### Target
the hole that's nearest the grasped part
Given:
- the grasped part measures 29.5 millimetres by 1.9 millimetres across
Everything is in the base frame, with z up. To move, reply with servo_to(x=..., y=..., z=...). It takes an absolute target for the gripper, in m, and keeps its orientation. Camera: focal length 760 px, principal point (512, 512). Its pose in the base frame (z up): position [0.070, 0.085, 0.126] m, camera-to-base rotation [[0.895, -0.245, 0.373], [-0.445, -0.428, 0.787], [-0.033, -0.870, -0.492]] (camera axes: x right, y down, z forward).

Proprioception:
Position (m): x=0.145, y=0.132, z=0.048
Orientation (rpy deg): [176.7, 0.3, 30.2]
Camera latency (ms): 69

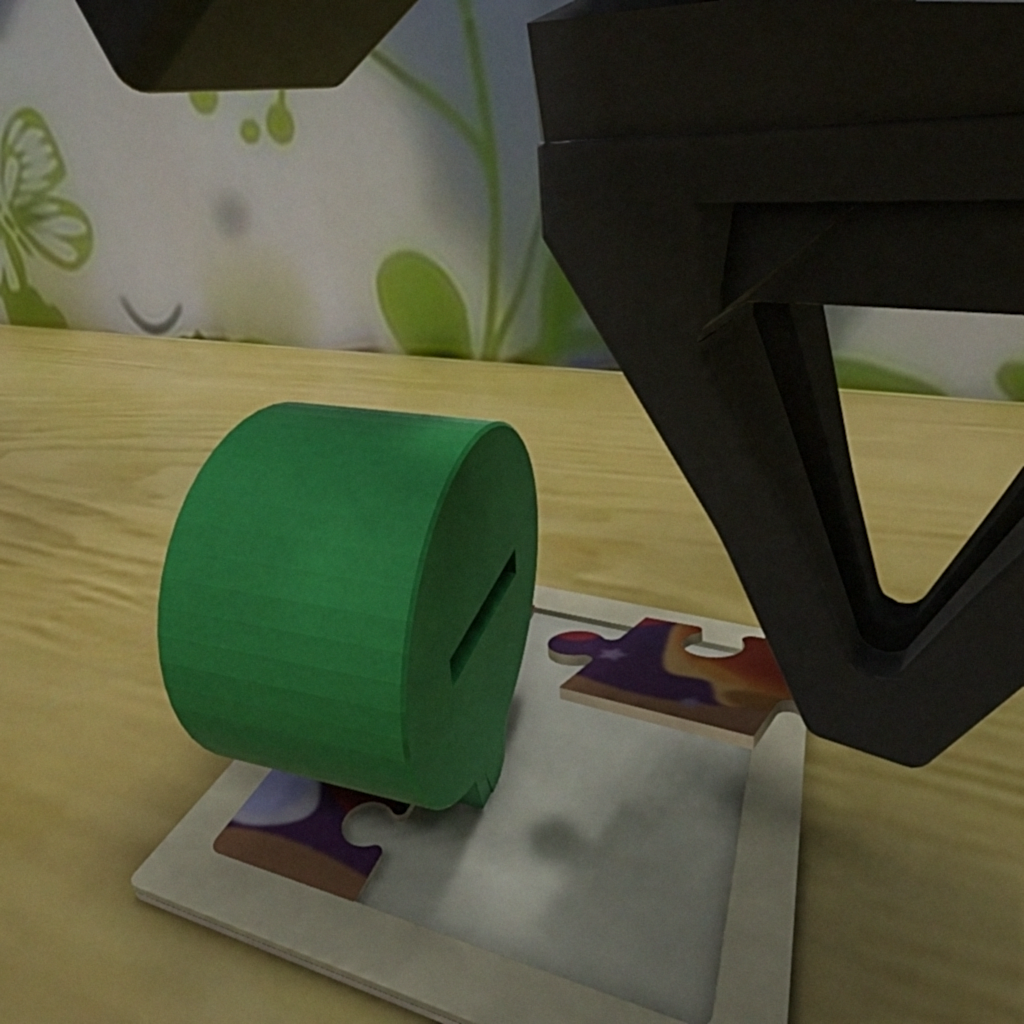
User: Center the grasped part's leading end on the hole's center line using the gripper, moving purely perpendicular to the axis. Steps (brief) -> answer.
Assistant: Now at x=0.145, y=0.132, z=0.048
Move by x=0.000, y=0.000, z=0.005
x: 0.145 + 0.000 = 0.145
y: 0.132 + 0.000 = 0.132
z: 0.048 + 0.005 = 0.053
=> servo_to(x=0.145, y=0.132, z=0.053)
